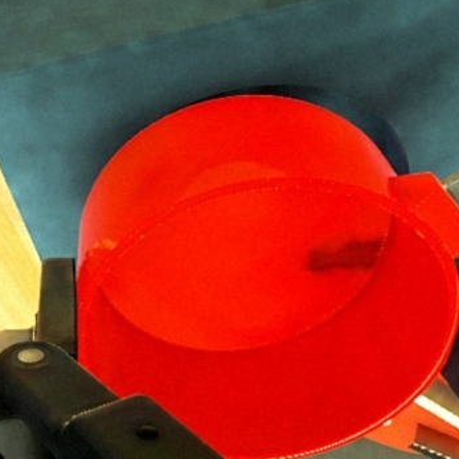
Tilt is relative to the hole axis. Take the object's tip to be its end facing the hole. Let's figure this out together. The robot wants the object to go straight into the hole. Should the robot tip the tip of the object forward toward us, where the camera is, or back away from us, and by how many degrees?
Forward toward us, 12 degrees.
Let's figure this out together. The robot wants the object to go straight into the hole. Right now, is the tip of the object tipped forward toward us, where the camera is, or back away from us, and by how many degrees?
Back away from us, 12 degrees.
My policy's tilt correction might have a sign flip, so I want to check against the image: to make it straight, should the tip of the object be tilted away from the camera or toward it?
The tip should be tilted toward the camera.
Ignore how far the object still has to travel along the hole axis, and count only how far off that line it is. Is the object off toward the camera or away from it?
toward
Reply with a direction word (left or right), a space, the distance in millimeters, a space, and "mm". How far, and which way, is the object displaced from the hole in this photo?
left 3.6 mm
